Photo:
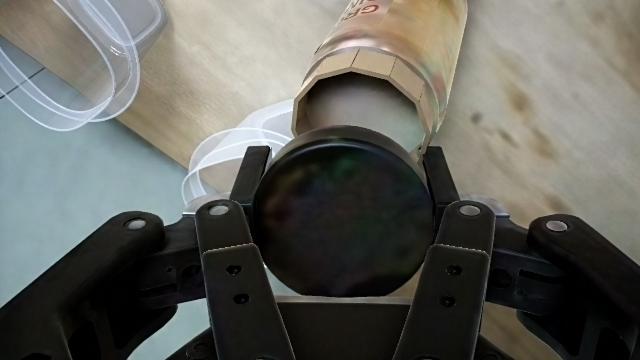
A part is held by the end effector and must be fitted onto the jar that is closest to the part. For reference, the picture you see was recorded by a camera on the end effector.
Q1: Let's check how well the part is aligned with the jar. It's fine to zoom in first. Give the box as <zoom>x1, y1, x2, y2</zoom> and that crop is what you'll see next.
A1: <zoom>120, 10, 470, 360</zoom>
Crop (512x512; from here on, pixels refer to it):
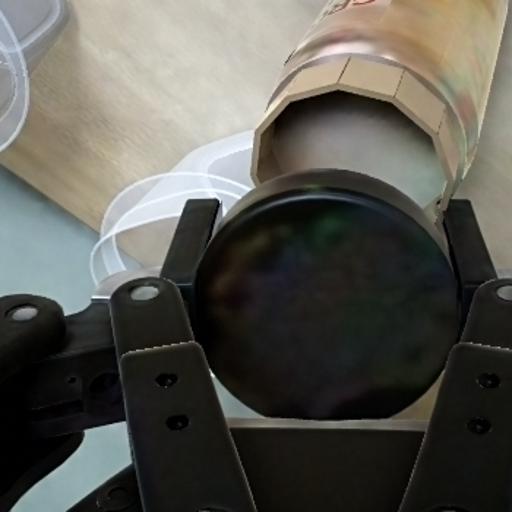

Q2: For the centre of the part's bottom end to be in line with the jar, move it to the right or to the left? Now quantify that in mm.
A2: 3.6 mm left

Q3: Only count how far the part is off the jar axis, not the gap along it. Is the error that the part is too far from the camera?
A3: Yes

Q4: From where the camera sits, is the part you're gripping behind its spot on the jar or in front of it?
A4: Behind

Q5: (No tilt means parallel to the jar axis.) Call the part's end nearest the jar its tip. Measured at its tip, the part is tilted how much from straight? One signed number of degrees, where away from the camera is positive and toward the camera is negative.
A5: +19°

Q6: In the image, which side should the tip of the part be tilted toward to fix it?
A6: Right

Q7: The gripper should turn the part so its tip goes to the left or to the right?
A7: So the tip goes to the right.
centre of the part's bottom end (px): (327, 285)
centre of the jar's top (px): (349, 177)
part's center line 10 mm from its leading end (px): (325, 308)
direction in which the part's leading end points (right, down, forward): [0.07, -0.38, 0.92]
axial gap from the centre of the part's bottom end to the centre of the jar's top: 20.5 mm
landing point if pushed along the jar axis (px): (350, 224)
